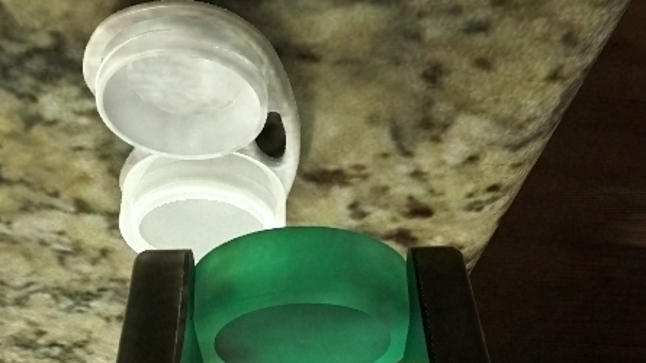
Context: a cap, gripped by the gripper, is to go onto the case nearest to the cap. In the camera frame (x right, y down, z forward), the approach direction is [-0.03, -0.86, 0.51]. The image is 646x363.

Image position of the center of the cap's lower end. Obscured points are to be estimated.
(301, 285)
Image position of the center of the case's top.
(182, 109)
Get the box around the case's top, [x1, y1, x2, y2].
[95, 49, 267, 160]
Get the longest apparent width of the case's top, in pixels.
174
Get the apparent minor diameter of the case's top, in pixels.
109
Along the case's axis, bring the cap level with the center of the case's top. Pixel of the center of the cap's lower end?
(301, 101)
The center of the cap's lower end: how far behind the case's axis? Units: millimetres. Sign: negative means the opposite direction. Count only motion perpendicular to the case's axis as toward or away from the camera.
-4
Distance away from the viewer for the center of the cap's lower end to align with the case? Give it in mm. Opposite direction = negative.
+4
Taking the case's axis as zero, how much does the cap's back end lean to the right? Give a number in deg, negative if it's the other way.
+1
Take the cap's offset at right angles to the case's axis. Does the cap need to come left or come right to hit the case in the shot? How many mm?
Left, 18 mm
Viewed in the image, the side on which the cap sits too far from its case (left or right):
Right
